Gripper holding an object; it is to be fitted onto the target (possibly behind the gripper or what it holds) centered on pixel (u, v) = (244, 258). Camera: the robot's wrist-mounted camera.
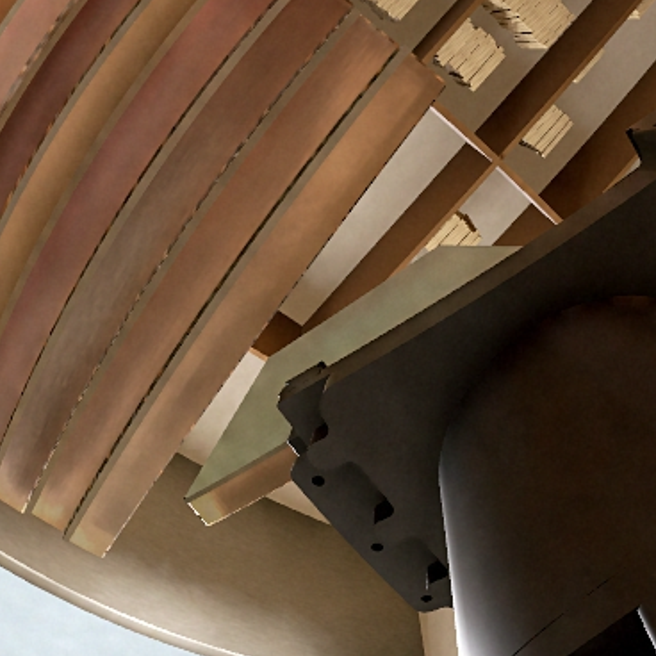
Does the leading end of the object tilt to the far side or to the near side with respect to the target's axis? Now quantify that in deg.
12° to the far side
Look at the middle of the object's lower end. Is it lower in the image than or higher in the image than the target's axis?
higher
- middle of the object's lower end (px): [359, 326]
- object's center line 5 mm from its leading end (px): [364, 334]
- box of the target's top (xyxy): [101, 81, 453, 560]
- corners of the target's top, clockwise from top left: [321, 123], [453, 81], [101, 560], [183, 314]
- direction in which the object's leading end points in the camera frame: [-0.55, -0.83, -0.05]
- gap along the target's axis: 74.7 mm
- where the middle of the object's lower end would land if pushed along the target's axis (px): [244, 248]
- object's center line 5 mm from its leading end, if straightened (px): [366, 331]
